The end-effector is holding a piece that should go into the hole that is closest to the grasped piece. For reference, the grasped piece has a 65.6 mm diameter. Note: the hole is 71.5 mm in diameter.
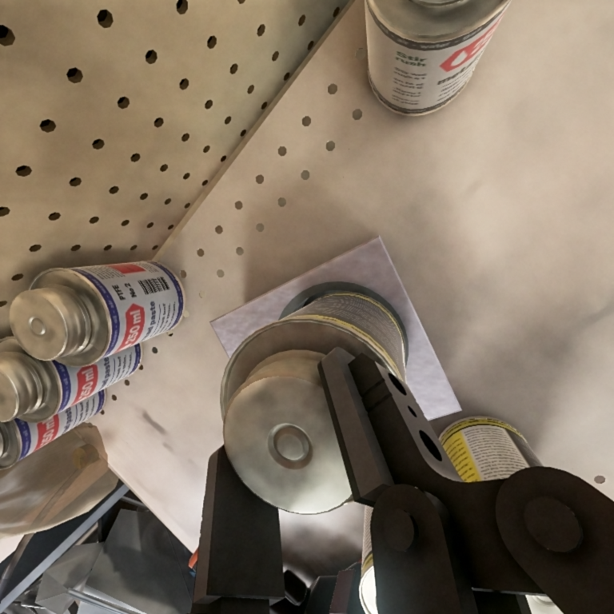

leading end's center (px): [345, 348]
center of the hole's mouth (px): [338, 348]
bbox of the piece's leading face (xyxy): [291, 291, 405, 401]
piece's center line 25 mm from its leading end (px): [337, 362]
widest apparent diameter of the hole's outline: 119 px
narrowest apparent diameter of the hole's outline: 110 px
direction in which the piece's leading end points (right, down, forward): [0.28, -0.15, 0.95]
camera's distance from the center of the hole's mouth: 18.9 cm
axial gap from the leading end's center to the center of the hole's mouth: 8.3 mm
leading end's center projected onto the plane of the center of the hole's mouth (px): [347, 343]
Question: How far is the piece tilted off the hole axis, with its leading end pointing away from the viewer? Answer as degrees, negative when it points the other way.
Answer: 2
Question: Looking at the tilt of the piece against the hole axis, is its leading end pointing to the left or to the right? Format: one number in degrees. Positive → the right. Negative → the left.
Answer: 4
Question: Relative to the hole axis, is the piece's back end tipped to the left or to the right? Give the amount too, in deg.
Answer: 4 deg left
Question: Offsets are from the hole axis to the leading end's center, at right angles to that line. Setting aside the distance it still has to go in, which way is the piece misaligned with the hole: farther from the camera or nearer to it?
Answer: Nearer
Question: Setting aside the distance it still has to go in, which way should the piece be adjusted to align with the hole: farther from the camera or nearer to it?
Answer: Farther
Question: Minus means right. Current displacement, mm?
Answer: -4.1 mm
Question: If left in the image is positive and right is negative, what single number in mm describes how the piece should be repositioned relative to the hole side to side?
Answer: +4.1 mm
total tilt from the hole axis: 4 deg
